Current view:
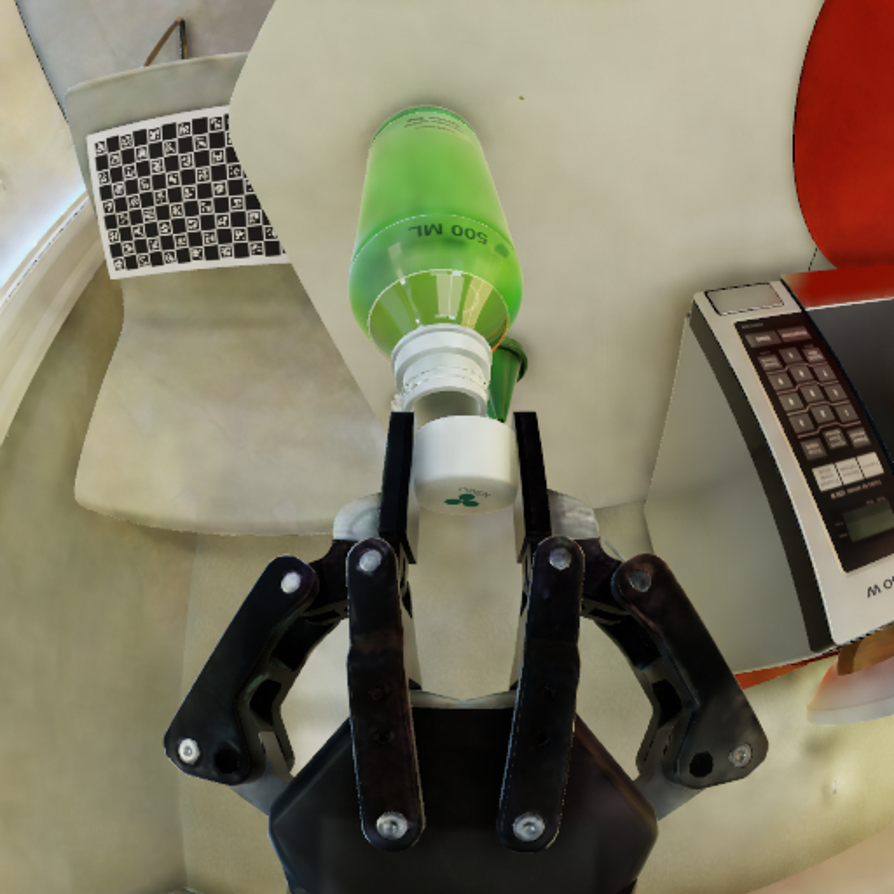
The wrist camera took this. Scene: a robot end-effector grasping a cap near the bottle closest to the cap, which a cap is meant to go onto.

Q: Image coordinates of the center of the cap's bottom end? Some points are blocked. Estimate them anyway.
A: (465,441)
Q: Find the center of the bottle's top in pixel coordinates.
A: (445,413)
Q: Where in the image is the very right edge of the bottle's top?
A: (487,409)
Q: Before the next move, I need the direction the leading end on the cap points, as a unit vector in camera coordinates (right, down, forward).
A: [0.02, -0.88, 0.47]
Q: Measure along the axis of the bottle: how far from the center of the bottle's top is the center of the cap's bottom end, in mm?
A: 10 mm
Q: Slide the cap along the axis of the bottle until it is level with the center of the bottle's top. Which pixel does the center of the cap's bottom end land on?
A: (462,412)
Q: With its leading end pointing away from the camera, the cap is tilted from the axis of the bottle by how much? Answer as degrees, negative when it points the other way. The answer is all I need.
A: -4
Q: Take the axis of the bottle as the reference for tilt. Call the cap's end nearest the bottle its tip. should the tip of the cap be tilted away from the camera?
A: yes
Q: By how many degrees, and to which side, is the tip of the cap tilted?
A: 5° to the right
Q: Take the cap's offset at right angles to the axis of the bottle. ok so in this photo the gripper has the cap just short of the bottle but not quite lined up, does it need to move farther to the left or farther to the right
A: farther to the left
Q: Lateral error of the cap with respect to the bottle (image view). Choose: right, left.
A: Right
